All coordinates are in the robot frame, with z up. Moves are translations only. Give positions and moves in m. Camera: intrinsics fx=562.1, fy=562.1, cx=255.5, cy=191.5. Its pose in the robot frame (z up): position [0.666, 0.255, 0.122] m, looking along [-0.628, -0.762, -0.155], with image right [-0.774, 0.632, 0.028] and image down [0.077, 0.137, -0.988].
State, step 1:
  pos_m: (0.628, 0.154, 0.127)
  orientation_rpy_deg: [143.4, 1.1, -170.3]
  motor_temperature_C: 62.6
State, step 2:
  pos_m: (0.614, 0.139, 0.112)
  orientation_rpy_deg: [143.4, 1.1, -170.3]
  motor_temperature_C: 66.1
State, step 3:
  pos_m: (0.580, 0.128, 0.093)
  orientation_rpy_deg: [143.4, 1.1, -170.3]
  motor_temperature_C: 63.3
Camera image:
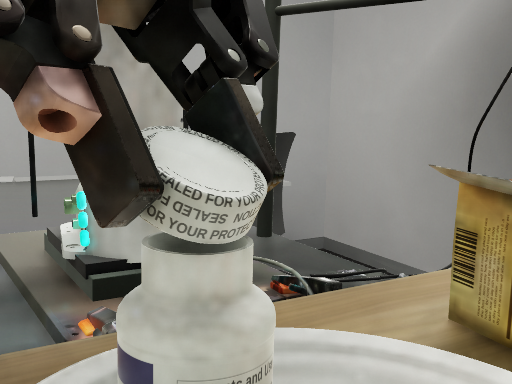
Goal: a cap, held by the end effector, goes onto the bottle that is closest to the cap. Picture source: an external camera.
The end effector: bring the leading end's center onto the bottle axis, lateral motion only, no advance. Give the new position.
(0.577, 0.131, 0.093)
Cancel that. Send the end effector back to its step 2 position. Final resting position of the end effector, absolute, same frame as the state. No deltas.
(0.614, 0.139, 0.112)
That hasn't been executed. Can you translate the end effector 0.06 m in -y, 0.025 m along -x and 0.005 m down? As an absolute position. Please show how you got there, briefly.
Now at (0.580, 0.128, 0.093)
Move by (-0.025, -0.060, -0.005)
x: 0.580 - 0.025 = 0.555
y: 0.128 - 0.060 = 0.068
z: 0.093 - 0.005 = 0.088
Final answer: (0.555, 0.068, 0.088)
